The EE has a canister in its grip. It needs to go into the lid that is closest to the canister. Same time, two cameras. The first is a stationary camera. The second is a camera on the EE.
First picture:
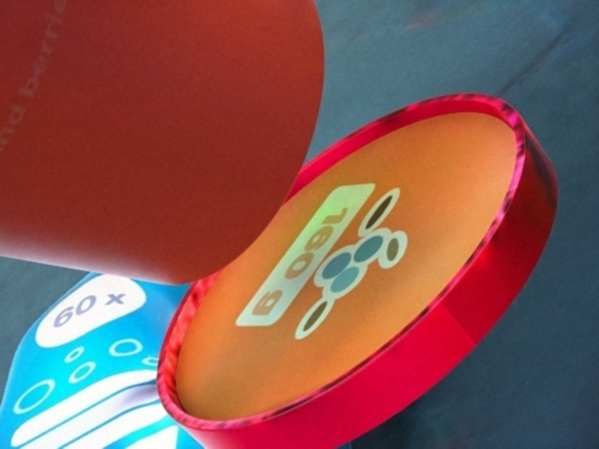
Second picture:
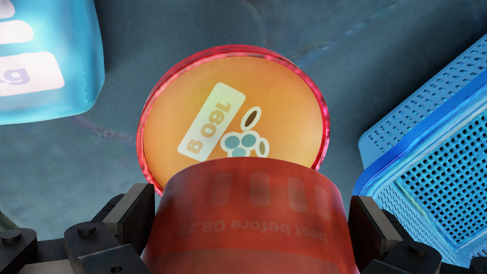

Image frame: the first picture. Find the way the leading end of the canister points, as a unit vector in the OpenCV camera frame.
[0.75, 0.27, 0.60]

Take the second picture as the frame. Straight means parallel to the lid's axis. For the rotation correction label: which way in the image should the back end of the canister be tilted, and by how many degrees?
Right, 17°

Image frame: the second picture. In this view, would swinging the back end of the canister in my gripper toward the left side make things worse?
Yes

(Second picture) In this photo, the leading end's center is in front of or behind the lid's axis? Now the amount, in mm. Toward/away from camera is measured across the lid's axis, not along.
Behind, 0.6 mm

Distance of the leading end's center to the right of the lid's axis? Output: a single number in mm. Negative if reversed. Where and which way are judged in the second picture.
-0.6

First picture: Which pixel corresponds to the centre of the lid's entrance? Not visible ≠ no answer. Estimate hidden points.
[334, 254]

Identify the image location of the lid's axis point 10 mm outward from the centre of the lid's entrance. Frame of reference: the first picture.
[310, 226]

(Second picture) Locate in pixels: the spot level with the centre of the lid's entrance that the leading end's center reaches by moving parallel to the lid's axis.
[236, 148]

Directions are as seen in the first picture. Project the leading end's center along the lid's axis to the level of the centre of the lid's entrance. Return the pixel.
[333, 256]

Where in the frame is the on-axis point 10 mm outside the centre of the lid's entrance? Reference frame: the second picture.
[239, 155]

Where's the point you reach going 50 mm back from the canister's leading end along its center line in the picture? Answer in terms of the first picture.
[45, 56]

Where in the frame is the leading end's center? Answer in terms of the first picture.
[213, 120]

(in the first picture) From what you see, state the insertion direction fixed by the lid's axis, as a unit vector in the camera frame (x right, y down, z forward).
[0.60, 0.69, 0.40]

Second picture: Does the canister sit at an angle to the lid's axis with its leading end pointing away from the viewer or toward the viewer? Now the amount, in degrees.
Toward, 23°

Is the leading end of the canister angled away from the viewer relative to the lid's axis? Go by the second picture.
No

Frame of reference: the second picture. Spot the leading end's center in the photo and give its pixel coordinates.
[251, 200]

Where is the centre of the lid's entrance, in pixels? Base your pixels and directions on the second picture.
[237, 146]
